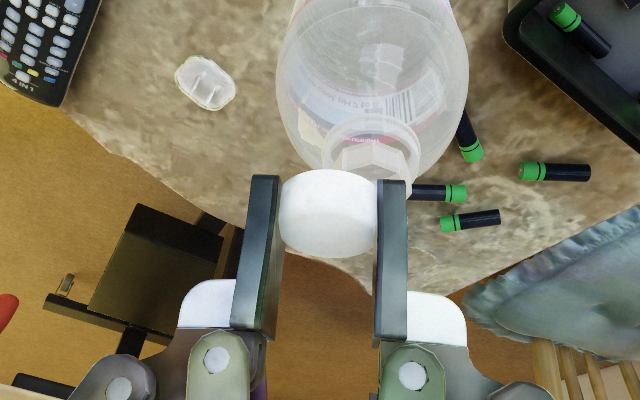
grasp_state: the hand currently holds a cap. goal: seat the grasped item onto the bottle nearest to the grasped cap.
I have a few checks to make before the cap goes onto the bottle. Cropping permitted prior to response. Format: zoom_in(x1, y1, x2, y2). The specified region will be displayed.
zoom_in(170, 40, 460, 330)
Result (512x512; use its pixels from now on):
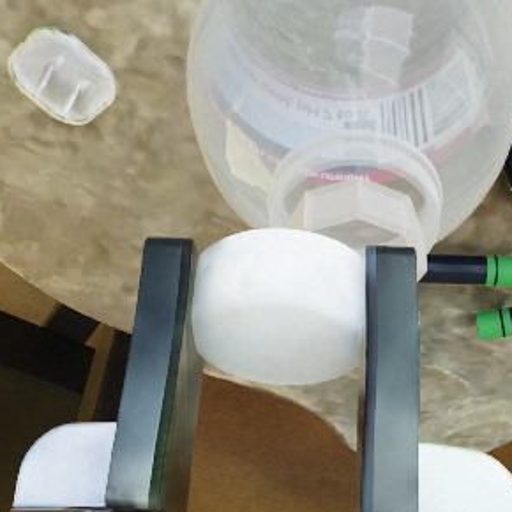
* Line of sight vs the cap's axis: 56.7°
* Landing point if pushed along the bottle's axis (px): (284, 267)
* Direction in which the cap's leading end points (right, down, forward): [0.08, -0.83, 0.55]

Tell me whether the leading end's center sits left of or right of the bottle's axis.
Left

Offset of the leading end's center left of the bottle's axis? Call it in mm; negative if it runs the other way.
+10

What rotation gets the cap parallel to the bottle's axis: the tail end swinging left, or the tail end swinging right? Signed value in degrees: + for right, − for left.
+0.5

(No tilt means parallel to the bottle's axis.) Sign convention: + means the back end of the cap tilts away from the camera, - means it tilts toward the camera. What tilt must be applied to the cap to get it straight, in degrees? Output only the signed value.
-11.1

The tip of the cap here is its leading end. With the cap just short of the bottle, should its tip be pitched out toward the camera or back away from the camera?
Back away from the camera
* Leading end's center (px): (283, 282)
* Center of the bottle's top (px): (353, 266)
